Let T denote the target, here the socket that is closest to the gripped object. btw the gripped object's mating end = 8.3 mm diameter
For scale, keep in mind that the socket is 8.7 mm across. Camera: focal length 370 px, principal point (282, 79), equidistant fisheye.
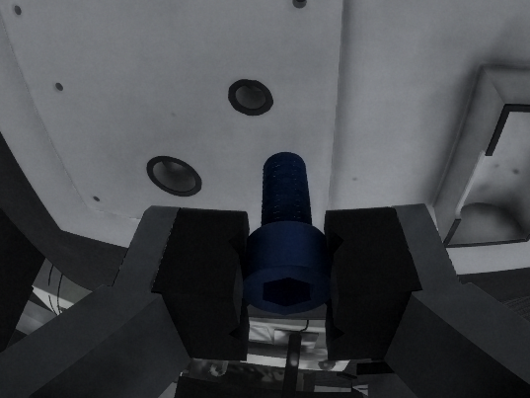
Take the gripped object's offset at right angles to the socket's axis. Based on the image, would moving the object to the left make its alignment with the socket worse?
No
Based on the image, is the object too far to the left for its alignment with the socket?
No
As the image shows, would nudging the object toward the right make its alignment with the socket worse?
Yes
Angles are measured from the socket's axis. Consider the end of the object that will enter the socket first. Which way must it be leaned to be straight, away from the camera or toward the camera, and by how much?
Toward the camera, 10.4°
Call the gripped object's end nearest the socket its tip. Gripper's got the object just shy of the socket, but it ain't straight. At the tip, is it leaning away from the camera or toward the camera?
Away
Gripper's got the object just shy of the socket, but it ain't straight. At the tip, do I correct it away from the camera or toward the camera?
Toward
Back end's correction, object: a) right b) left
b
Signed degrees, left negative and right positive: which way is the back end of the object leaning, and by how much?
+5.0°
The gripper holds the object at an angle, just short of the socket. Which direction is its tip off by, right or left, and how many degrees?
Left, 5.0 degrees
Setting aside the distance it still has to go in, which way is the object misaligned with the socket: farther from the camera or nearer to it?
Nearer
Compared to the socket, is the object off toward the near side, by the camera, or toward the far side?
Toward the near side, 11.2 mm.
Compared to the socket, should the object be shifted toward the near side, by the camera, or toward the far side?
Toward the far side, 11.2 mm.
